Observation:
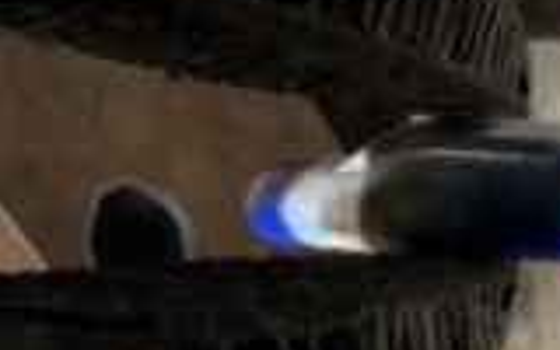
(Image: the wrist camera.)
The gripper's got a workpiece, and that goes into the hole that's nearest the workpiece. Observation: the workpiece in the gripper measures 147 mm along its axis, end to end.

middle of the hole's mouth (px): (140, 239)
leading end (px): (278, 198)
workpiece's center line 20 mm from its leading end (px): (393, 203)
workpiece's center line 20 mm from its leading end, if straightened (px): (408, 148)
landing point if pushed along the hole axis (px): (166, 241)
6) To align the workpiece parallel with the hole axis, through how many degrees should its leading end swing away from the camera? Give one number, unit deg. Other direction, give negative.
-11
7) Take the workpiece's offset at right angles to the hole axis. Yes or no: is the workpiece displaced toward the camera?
No
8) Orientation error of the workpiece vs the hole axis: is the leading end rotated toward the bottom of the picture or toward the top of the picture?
up
